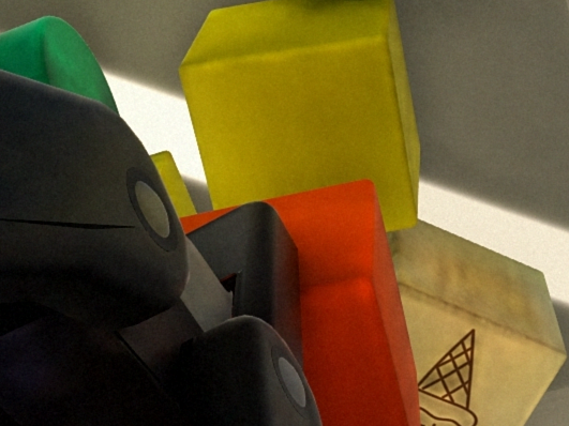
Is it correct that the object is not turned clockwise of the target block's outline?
Yes
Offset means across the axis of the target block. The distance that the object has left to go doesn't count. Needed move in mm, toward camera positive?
9.1 mm
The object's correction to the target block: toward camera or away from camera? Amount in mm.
Toward camera, 9.1 mm.
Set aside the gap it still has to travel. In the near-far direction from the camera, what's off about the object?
It's too far from the camera.
